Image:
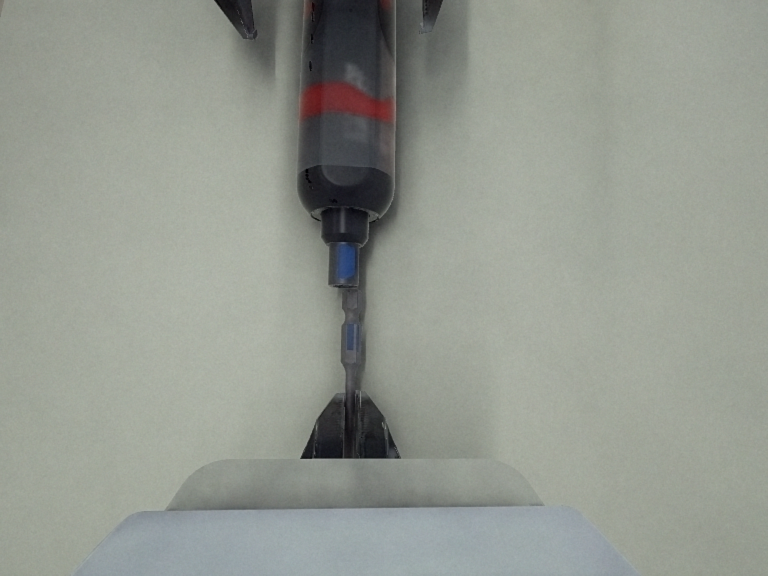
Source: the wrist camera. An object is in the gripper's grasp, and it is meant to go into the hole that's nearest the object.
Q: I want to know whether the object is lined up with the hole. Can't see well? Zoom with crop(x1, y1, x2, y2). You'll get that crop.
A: crop(290, 240, 420, 370)
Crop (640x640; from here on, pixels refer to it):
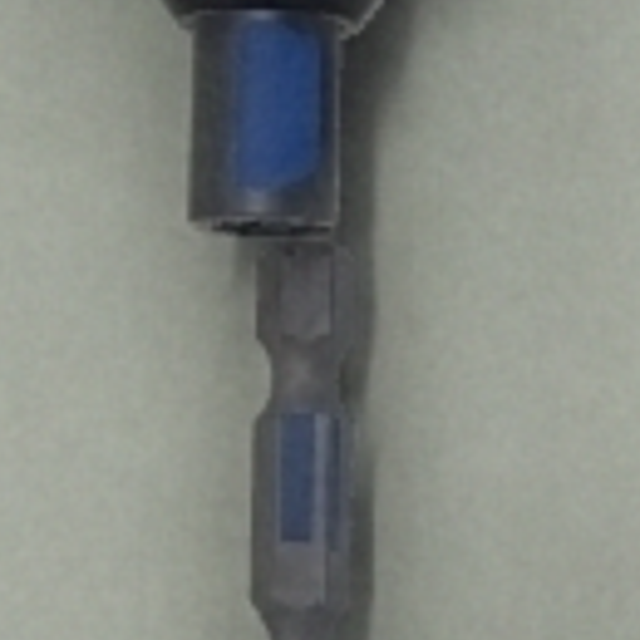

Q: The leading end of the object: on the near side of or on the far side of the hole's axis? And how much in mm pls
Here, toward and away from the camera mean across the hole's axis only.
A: Can't tell exactly from this view: somewhere between 4.0 mm to the far side and 16.0 mm to the far side. I'd look again from closer, or from another side.

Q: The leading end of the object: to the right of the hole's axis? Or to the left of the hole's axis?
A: right

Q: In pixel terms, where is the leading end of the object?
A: (307, 246)

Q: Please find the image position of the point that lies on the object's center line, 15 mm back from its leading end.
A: (302, 453)

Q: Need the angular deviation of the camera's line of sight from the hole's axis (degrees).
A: 83

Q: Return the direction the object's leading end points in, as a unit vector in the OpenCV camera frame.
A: [0.01, -0.98, 0.18]

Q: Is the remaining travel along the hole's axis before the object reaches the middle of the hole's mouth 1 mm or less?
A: yes

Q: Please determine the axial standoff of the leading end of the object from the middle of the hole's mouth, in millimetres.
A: 0.4

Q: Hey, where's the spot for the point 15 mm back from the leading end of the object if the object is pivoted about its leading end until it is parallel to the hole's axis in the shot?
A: (302, 454)

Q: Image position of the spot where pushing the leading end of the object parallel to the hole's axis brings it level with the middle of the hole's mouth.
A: (307, 241)

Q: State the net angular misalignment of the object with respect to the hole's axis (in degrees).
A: 4
